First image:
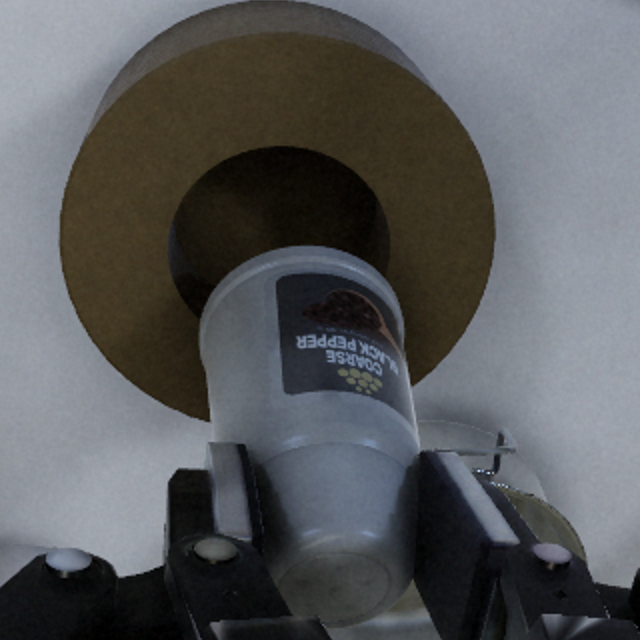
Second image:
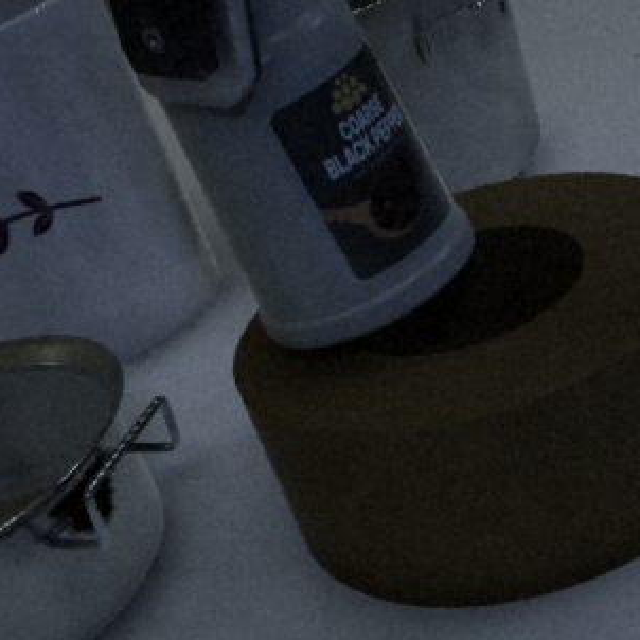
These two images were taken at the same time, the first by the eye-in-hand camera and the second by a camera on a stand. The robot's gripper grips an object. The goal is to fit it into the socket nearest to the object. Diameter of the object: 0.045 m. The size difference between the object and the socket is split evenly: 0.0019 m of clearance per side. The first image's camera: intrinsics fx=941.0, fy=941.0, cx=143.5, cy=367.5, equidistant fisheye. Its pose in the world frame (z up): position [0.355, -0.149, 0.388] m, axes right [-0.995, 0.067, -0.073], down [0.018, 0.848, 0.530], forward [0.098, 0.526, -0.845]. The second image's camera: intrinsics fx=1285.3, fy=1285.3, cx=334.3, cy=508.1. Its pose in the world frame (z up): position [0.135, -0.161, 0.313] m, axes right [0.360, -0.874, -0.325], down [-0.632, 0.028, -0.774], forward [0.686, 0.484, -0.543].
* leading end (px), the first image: (300, 329)
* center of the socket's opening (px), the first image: (279, 252)
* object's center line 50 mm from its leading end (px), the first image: (322, 494)
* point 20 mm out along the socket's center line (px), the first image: (285, 294)
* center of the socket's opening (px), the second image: (461, 287)
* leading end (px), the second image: (371, 285)
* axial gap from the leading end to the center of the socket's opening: 5.2 mm
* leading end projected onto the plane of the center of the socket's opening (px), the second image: (379, 307)
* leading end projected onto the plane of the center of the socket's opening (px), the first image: (299, 318)
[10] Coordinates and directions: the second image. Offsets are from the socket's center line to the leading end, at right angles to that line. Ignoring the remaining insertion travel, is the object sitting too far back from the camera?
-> Yes.
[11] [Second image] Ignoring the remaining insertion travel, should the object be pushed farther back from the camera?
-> No.
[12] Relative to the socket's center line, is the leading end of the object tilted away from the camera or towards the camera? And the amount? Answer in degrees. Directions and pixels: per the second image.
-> towards, 2°
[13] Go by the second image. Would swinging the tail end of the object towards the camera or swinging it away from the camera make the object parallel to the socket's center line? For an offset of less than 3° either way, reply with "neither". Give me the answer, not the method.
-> neither
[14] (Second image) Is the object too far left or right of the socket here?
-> left
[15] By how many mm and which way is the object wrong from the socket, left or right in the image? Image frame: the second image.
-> 16.6 mm left
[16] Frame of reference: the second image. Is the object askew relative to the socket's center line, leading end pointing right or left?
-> right
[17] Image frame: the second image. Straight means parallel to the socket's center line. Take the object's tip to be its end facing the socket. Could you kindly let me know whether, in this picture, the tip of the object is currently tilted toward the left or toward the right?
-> The tip is tilted toward the right.
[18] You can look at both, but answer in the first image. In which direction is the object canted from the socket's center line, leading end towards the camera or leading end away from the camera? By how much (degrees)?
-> towards, 7°
